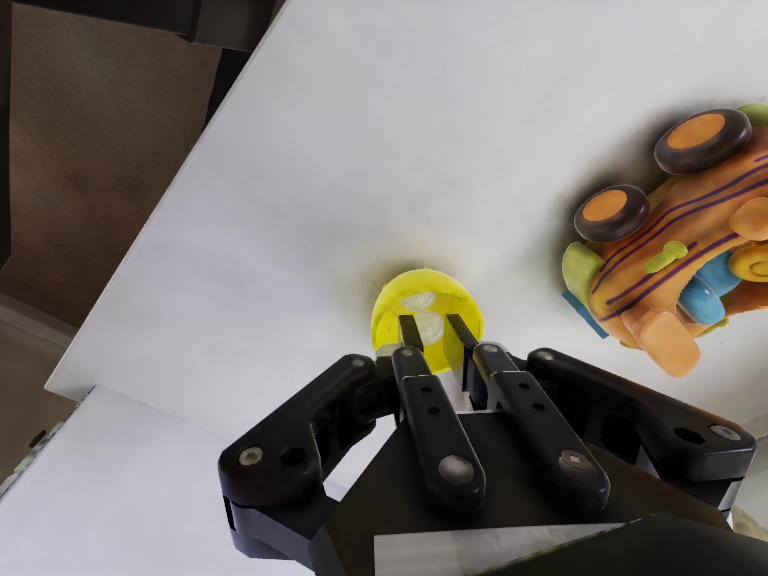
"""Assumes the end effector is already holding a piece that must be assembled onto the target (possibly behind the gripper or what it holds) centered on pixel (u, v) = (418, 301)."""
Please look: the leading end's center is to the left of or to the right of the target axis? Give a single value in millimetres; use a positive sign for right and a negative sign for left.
0
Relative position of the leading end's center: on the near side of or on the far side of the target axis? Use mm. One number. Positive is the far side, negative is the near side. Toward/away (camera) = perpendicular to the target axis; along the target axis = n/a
2
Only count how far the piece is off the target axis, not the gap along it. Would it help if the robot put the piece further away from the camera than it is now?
No
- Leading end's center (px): [425, 325]
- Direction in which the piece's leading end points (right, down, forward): [-0.06, -0.51, 0.86]
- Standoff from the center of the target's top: 20 mm
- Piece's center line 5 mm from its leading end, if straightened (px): [427, 331]
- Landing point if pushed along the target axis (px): [419, 303]
